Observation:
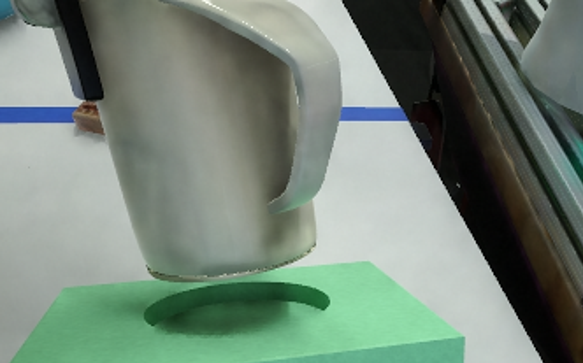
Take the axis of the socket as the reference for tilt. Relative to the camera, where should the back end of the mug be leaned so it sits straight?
Away from the camera
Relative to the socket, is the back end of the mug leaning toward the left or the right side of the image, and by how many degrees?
Toward the left side, 6 degrees
